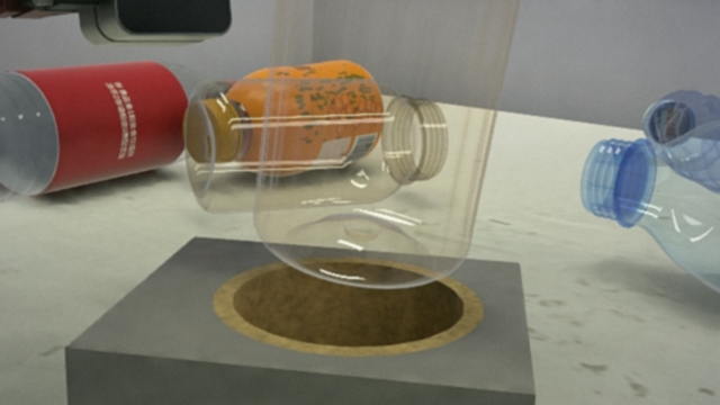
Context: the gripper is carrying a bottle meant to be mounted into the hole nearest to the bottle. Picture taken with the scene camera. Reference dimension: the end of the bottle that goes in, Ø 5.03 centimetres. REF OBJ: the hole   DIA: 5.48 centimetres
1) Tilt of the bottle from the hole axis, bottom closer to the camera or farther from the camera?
farther
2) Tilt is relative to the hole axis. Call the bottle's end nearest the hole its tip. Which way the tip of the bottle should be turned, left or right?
It should be turned to the right.
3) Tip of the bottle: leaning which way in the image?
Left
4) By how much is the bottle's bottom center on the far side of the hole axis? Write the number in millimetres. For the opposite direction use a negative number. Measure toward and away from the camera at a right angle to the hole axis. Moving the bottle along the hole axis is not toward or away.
-2
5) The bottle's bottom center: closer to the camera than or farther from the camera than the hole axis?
closer
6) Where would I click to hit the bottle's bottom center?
(358, 250)
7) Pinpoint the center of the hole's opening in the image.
(348, 299)
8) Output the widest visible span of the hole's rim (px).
231 px
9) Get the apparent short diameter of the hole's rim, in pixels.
84 px
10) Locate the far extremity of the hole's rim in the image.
(350, 262)
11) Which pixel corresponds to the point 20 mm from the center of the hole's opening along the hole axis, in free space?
(351, 218)
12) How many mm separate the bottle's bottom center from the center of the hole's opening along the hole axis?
13 mm
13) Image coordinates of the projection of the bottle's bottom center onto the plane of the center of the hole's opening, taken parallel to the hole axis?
(356, 301)
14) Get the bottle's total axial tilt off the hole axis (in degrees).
9 deg
